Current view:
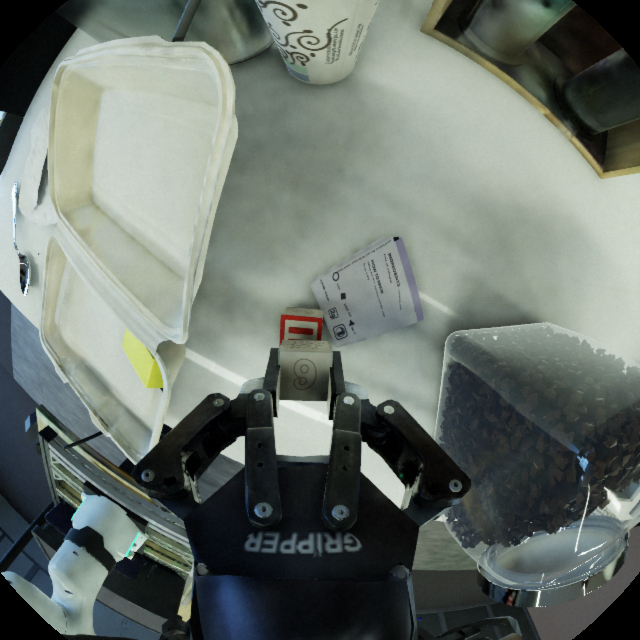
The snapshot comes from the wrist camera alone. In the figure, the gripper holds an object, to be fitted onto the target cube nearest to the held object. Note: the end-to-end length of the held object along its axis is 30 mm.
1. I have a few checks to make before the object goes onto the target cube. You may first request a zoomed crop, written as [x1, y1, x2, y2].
[250, 310, 370, 430]
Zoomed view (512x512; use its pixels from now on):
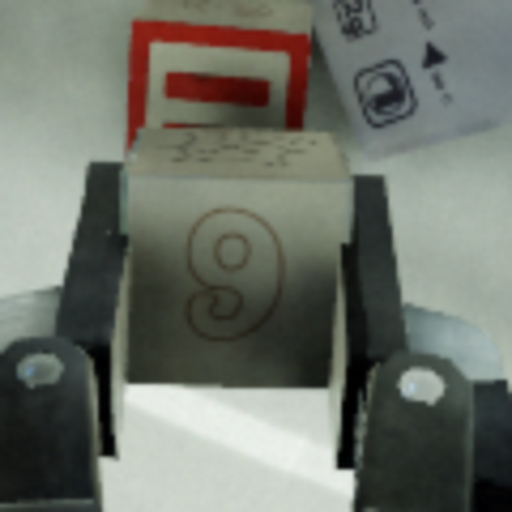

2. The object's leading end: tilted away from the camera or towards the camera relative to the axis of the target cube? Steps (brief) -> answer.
Leading end at [234, 222]
30 mm back along its center line: [234, 286]
If it were straight, that would be at [219, 307]
The difference has a component of 23.0 px towards the camera
At about 6.87 px/mm, that's 23.0 / 6.87 = 3.3 mm
Its rear end leans asin(3.3 / 30) = 6° that way, so its leading end points away from the camera
Final answer: Away

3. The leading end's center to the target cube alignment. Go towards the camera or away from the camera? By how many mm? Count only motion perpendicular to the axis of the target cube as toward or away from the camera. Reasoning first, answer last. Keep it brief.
Leading end at [234, 222], target cube at [215, 115]
Gap along the axis ≈ 14.0 mm
Pushed straight on, it lands at [240, 190]
Its miss has a component of 67.7 px away from the camera
Scale that way ≈ 5.78 px/mm
Offset = 67.7 / 5.78 = 11.7 mm
Final answer: Towards, 11.7 mm

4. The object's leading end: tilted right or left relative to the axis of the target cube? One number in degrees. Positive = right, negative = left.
-2

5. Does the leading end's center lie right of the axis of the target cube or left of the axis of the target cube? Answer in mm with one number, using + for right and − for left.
+6.9

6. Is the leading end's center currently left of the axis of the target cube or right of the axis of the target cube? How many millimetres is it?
Right, 6.9 mm

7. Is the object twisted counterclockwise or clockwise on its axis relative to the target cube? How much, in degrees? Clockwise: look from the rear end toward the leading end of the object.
Counterclockwise, 2 deg

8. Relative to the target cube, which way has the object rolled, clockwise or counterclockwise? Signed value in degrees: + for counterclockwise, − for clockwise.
+2

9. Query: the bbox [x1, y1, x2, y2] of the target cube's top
[122, 18, 312, 208]

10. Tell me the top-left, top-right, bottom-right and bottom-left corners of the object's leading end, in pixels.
[138, 125], [336, 131], [327, 314], [137, 309]

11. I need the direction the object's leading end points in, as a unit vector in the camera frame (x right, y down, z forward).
[-0.05, -0.13, 0.99]

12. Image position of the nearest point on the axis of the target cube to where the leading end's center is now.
[207, 142]
